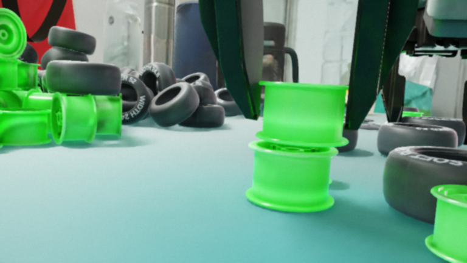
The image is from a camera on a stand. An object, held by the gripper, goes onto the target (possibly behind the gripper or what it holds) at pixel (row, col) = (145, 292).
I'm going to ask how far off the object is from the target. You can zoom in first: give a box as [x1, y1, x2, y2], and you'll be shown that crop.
[200, 0, 420, 220]
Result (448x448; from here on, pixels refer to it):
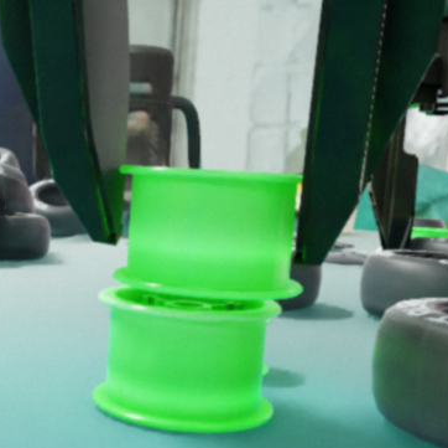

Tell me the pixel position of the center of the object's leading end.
(205, 284)

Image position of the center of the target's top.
(188, 297)

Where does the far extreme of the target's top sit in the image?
(190, 286)

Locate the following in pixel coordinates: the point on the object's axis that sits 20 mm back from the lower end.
(214, 173)

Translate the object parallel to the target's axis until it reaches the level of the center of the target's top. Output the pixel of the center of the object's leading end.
(204, 301)

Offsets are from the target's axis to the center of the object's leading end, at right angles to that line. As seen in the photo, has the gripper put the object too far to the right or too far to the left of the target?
It has put it too far to the right.

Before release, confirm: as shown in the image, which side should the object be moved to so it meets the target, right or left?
Left

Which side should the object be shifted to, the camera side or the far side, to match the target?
The far side, 3.5 mm.
